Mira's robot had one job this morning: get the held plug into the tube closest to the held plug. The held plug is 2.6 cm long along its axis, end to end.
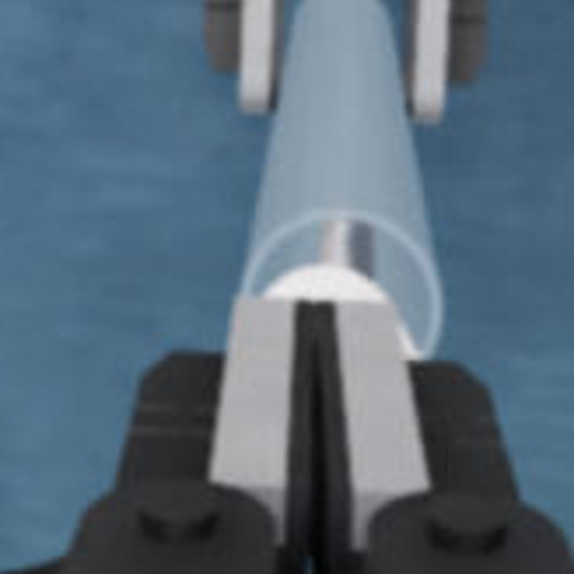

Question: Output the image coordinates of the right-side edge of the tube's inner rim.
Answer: (431, 311)

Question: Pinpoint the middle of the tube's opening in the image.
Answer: (340, 309)

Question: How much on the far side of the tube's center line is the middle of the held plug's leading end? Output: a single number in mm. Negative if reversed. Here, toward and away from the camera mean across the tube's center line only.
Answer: 1.6

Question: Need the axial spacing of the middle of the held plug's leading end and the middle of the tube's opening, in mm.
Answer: 4.1 mm

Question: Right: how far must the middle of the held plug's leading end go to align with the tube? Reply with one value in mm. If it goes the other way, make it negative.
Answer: 1.7

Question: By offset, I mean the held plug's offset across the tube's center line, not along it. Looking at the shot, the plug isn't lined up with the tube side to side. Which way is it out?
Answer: Left

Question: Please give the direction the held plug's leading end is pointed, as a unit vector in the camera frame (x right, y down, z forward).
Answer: [0.06, -0.03, 1.00]

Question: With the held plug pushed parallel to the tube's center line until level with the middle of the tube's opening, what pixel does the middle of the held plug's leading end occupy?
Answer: (324, 325)

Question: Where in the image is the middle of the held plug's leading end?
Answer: (324, 337)

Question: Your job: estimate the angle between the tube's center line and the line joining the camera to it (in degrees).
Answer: 17°
